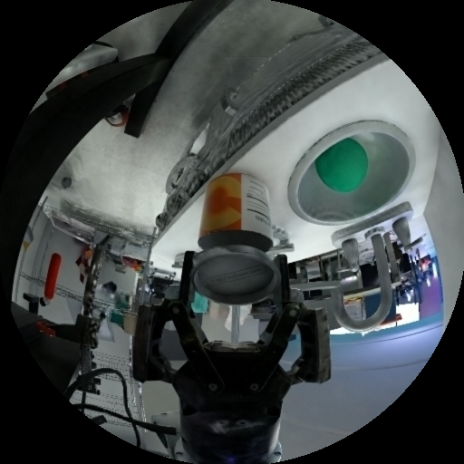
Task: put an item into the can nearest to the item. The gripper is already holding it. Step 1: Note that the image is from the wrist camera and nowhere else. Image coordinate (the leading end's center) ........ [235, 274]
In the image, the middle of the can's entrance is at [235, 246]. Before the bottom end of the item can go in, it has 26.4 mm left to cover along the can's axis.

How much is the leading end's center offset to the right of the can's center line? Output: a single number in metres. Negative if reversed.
0.0006
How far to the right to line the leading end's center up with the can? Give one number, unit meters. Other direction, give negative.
-0.0006
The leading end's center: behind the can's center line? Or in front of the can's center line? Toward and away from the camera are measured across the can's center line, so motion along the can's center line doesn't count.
in front
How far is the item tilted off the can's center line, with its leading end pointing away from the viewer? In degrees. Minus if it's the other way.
27
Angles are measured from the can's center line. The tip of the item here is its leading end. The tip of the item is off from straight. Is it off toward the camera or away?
away
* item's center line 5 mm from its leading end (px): [235, 280]
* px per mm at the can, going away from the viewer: 0.4
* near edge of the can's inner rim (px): [235, 229]
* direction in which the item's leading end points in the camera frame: [0.03, -0.59, 0.80]
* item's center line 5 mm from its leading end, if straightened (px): [235, 281]
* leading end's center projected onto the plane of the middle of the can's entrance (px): [236, 242]
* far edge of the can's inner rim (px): [235, 257]
